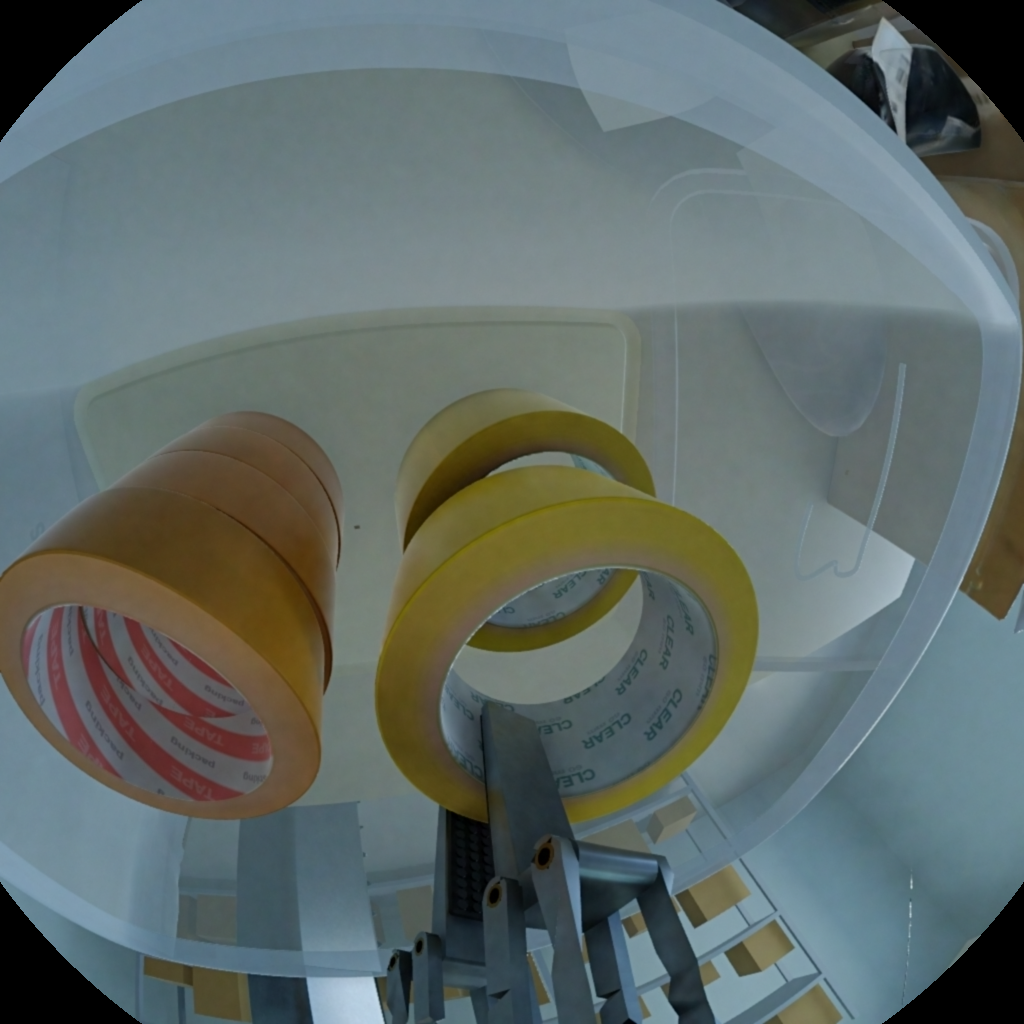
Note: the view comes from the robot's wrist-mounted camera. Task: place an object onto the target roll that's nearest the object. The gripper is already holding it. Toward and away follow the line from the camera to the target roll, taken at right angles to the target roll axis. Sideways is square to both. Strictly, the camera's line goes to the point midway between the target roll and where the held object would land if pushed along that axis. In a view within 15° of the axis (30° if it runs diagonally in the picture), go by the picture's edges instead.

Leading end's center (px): [541, 612]

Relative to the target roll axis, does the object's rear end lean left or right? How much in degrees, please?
Left, 1 deg
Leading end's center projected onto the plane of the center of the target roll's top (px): [525, 585]
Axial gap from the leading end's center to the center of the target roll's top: 20.4 mm

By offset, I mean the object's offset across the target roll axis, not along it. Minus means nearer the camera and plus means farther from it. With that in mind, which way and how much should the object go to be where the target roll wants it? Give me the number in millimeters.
-11.9 mm

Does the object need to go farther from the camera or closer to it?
Closer to the camera, by 11.9 mm.

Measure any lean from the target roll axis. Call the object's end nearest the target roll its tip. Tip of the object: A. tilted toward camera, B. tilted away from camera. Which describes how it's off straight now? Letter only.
B
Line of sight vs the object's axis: 30 deg
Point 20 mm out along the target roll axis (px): [560, 572]
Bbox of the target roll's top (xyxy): [403, 410, 657, 653]
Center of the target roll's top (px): [542, 548]
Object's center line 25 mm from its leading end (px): [557, 643]
